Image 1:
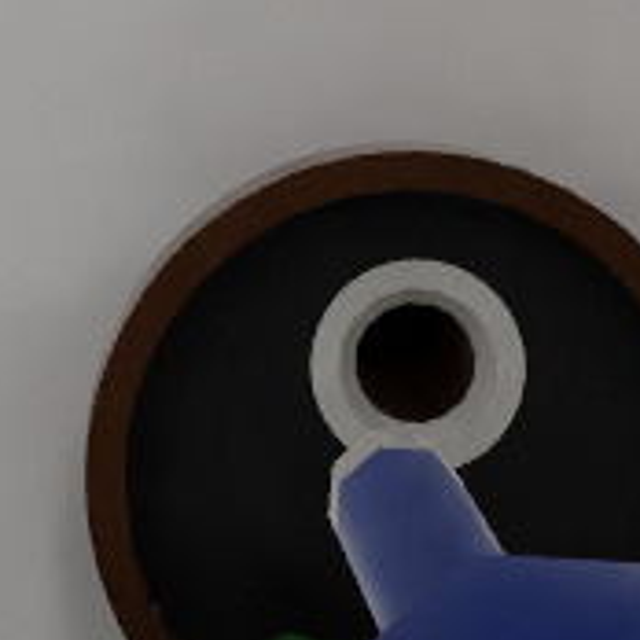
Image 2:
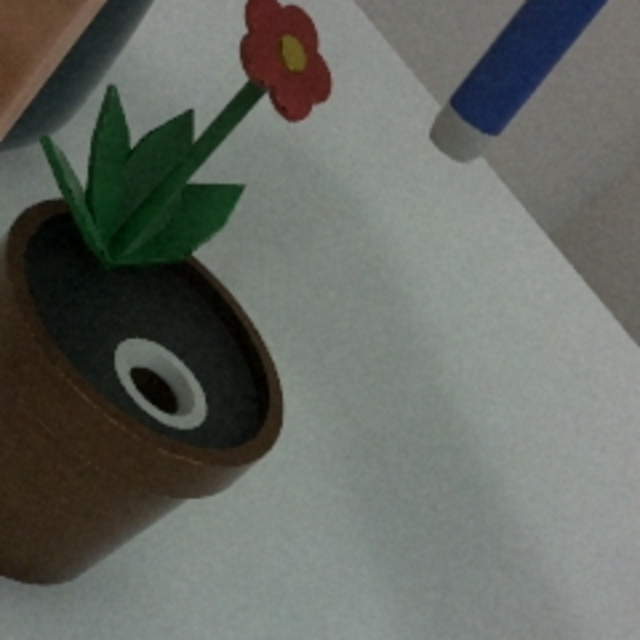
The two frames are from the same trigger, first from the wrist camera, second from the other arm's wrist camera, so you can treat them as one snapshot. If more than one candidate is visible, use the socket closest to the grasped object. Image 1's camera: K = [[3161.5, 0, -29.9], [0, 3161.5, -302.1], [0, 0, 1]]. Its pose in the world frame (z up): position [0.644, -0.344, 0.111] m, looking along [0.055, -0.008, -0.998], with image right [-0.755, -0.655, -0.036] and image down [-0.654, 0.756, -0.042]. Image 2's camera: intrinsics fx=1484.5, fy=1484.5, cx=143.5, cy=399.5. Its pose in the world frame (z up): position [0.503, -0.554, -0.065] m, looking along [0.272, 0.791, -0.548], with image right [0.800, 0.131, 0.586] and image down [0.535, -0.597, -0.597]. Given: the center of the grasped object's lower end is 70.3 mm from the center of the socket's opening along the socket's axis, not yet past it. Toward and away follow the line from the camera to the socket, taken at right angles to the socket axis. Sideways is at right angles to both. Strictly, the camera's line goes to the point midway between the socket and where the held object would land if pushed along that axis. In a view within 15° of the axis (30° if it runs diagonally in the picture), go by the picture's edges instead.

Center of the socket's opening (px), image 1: x=417, y=367
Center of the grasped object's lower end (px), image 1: x=386, y=483
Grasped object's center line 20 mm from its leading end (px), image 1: x=429, y=566
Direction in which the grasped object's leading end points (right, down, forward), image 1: [-0.03, -0.06, 1.00]
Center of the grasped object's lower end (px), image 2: x=449, y=147
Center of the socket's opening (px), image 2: x=161, y=382
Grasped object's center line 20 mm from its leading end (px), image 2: x=522, y=54
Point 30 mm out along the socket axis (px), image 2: x=258, y=283
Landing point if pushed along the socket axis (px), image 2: x=200, y=393
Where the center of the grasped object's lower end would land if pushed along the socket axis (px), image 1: x=321, y=343
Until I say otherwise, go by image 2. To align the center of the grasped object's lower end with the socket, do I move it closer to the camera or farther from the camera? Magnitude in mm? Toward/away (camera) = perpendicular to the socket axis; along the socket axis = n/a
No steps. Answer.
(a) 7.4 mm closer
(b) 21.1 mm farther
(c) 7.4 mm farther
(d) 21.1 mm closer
a
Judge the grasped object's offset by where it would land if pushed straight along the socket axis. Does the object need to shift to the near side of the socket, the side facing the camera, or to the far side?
near
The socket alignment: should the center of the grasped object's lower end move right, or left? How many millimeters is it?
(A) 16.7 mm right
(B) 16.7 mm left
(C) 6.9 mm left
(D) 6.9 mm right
C
